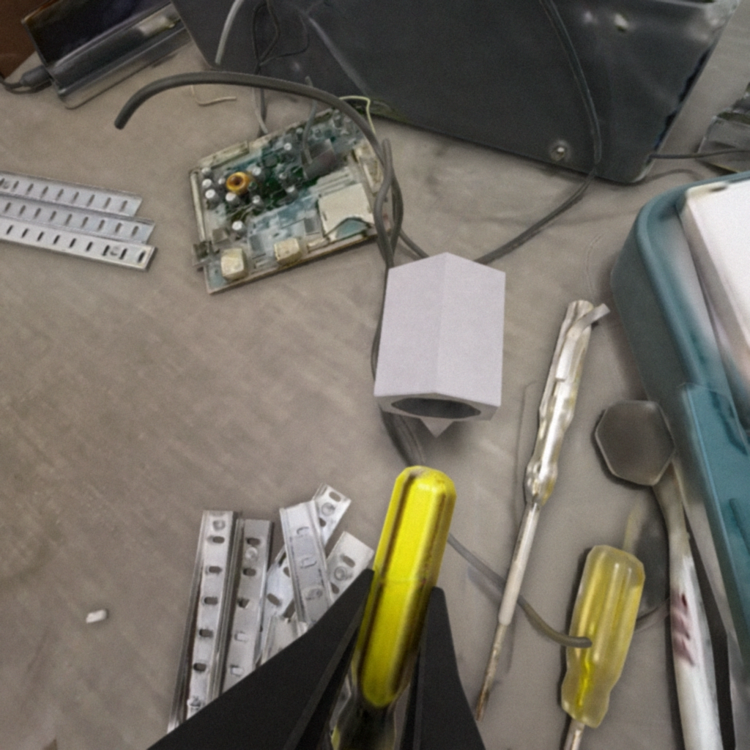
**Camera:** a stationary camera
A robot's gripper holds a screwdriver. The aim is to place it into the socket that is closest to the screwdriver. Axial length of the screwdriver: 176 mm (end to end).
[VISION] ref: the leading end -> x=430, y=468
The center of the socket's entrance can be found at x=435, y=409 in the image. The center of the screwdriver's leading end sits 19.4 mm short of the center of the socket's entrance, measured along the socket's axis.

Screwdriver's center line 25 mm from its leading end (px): x=411, y=548
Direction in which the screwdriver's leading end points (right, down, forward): [0.24, -0.97, 0.07]
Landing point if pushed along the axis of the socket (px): x=434, y=408
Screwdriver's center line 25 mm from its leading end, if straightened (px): x=423, y=554
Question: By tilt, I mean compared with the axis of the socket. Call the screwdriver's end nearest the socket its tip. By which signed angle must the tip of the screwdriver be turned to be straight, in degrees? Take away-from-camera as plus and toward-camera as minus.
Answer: +11.0°
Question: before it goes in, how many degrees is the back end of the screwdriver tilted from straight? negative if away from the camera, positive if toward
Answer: -11.0°
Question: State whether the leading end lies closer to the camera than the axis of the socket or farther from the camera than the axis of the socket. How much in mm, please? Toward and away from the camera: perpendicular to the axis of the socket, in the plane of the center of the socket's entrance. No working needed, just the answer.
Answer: 0.7 mm closer
